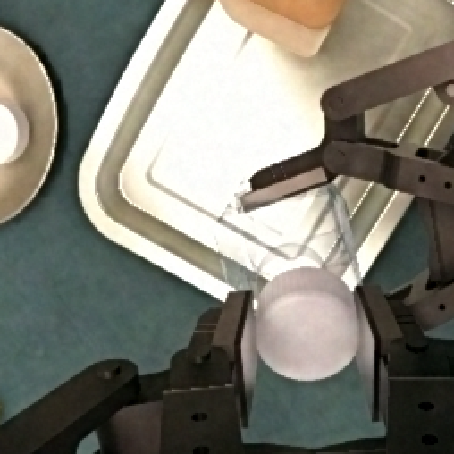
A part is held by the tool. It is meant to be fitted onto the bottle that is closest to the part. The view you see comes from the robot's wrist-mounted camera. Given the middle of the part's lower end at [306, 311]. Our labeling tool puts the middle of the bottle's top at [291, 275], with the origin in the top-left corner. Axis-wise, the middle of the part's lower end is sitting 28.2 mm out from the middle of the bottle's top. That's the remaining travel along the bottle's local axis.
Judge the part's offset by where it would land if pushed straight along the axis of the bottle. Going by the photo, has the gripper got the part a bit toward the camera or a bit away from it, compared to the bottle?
A bit away from the camera, 2 mm.

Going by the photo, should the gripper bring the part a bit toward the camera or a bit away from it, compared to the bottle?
A bit toward the camera, 2 mm.

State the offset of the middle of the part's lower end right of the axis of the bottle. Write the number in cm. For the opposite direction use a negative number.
+0.4

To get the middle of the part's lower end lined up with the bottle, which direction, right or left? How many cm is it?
left, 0.4 cm

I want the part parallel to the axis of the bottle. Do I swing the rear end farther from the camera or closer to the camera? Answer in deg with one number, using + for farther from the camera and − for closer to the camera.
-9

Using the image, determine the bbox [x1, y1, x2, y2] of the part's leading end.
[255, 265, 356, 352]

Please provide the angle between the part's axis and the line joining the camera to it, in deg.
29 degrees

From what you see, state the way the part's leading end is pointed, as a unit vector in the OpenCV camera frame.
[-0.04, -0.40, 0.92]

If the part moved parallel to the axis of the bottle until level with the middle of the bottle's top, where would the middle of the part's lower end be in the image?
[303, 281]
